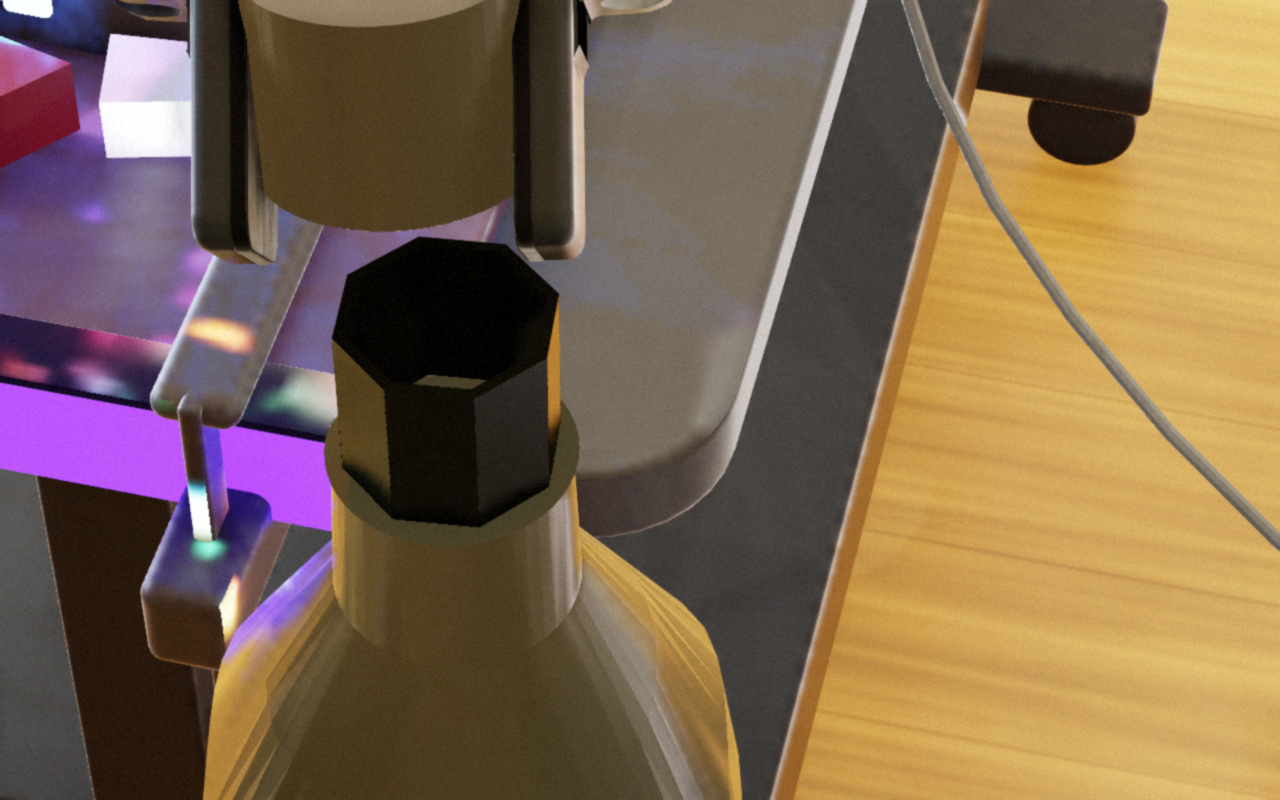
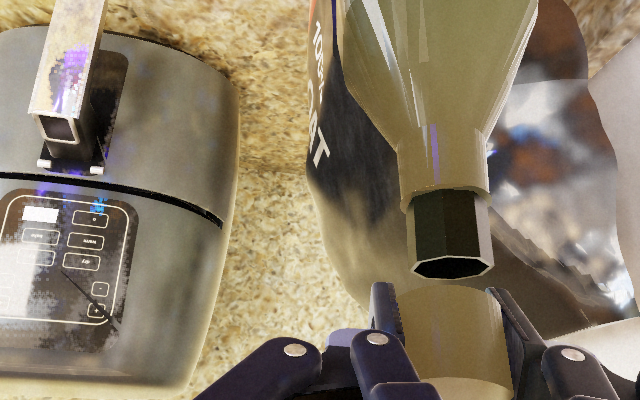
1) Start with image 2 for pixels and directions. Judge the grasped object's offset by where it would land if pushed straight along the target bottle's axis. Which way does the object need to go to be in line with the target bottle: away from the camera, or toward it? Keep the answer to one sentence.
It needs to go away from the camera.
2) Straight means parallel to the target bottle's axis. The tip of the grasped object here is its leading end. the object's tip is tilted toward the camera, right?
no
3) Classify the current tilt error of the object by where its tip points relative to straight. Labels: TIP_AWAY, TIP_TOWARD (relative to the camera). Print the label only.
TIP_AWAY
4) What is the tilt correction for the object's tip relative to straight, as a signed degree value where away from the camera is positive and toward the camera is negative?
-14°
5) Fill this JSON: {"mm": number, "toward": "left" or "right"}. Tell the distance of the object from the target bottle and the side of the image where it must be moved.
{"mm": 3, "toward": "right"}
